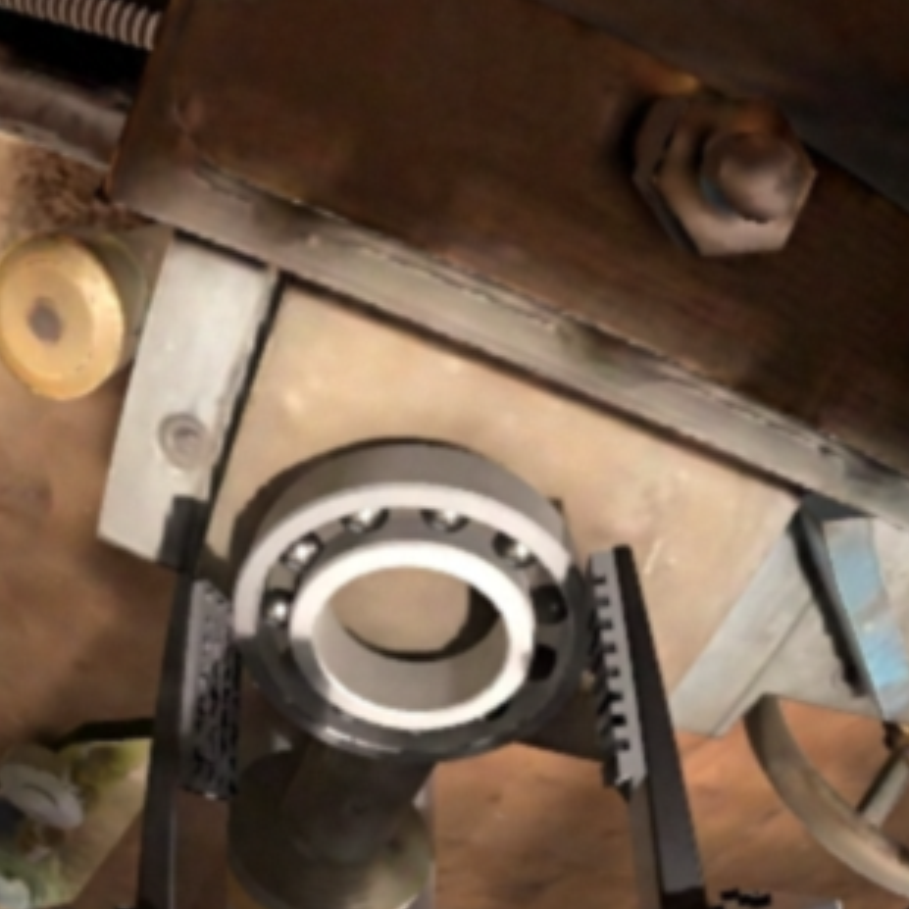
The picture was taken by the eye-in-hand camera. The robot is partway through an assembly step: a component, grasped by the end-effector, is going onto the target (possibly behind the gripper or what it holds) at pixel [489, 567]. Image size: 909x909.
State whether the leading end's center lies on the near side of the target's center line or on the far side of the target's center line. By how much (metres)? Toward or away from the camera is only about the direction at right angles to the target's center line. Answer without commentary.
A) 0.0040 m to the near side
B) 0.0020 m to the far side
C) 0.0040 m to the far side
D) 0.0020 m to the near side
C
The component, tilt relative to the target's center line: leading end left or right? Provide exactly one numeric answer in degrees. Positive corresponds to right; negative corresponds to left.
0
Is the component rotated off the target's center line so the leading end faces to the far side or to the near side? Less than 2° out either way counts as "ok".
ok
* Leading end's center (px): [415, 595]
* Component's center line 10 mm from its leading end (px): [413, 625]
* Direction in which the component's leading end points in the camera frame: [-0.03, -0.34, 0.94]
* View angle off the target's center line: 33°
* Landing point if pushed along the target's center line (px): [416, 583]
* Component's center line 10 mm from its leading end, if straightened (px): [413, 624]
